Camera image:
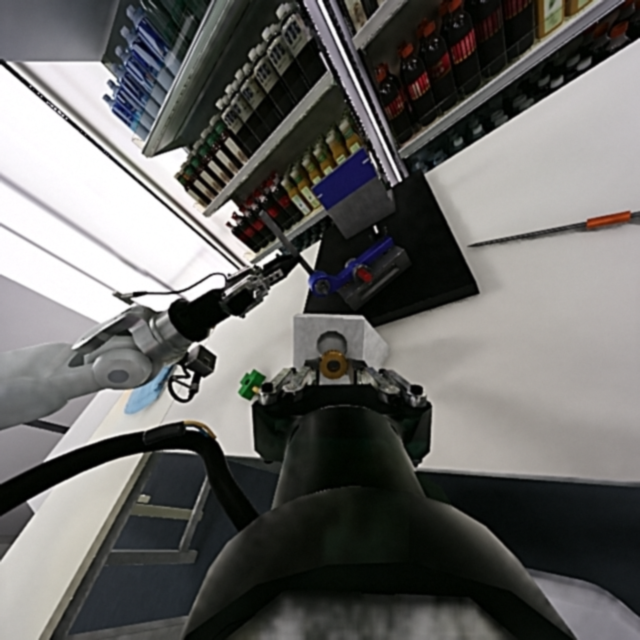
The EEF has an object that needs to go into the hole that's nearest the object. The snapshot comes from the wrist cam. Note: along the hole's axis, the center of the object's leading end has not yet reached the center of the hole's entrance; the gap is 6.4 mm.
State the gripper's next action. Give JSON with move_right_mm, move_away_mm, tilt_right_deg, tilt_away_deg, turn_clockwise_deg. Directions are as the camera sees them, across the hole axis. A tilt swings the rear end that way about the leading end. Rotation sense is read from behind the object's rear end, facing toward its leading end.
{"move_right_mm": -3.3, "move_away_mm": -15.3, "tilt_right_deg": -4, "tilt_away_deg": 1, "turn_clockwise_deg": 0}

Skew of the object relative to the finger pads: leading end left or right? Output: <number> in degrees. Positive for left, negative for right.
1
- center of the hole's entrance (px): (331, 346)
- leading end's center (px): (333, 362)
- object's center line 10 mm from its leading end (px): (333, 365)
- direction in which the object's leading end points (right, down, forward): [0.02, -0.13, 0.99]
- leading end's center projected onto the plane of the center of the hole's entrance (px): (333, 360)
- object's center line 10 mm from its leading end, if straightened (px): (332, 365)
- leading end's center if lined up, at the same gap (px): (331, 347)
